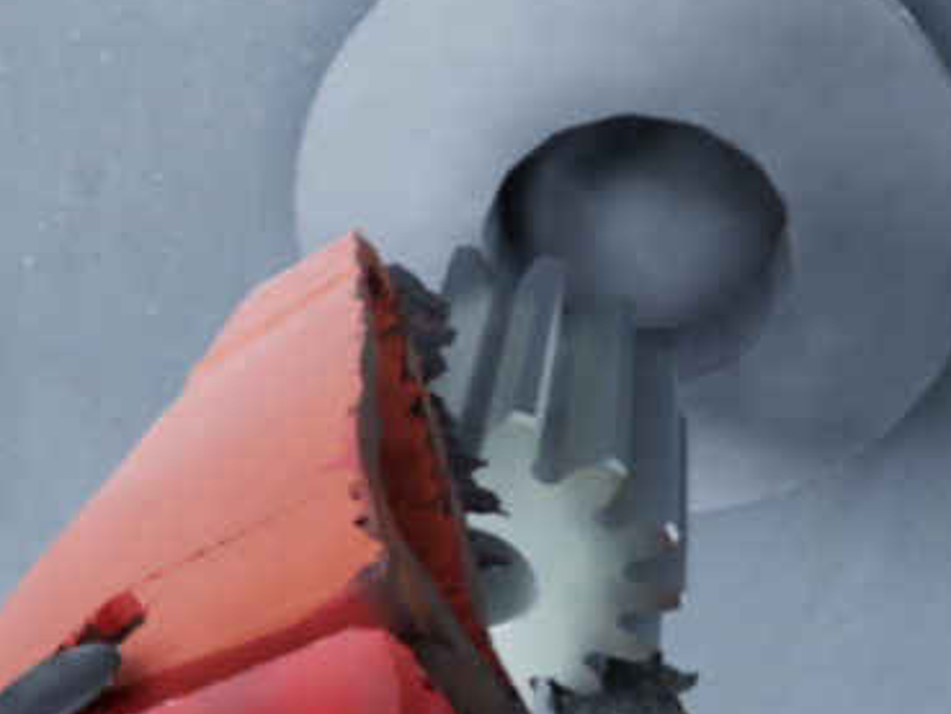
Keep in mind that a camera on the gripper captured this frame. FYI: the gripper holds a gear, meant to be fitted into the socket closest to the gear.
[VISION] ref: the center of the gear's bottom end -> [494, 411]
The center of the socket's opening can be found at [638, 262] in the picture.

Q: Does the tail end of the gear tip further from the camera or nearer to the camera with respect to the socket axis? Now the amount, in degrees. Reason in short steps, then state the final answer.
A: If it were straight, the gear would be seen about 41° from end-on
It's seen about 40° from end-on
Its tail end leans 41 - 40 = 1° nearer to the camera, so its leading end points further from the camera
Final answer: nearer, 1°
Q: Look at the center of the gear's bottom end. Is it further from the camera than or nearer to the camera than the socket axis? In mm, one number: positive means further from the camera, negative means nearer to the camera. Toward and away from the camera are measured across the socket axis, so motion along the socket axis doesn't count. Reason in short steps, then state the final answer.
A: Leading end at [494, 411], socket at [638, 262]
Gap along the axis ≈ 33.7 mm
Pushed straight in, it lands at [532, 253]
Its miss has a component of 7.4 px further from the camera
Scale that way ≈ 6.19 px/mm
Offset = 7.4 / 6.19 = 1.2 mm
Final answer: +1.2
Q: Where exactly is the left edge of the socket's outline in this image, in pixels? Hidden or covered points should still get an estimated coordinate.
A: [481, 239]
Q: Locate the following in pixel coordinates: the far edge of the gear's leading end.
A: [479, 540]
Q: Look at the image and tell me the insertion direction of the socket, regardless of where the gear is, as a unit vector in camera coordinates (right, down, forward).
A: [0.24, -0.60, 0.76]
